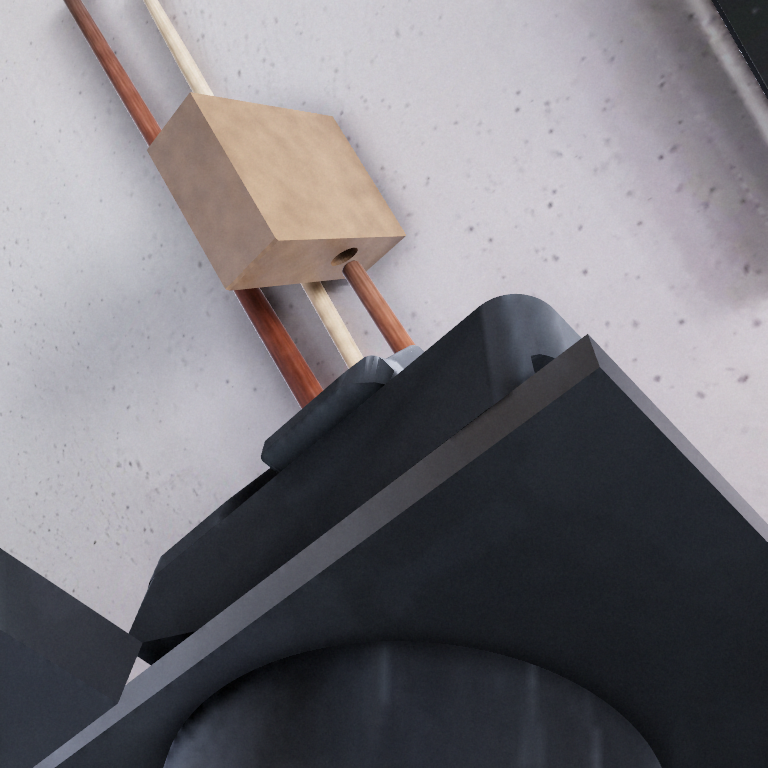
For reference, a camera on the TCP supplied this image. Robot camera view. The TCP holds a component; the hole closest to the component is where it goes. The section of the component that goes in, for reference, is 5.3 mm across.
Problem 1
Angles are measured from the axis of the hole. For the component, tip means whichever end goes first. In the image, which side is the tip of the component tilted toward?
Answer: Left
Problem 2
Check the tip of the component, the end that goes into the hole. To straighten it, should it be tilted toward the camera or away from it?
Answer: Toward the camera
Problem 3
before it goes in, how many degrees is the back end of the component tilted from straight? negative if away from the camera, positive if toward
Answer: +5°
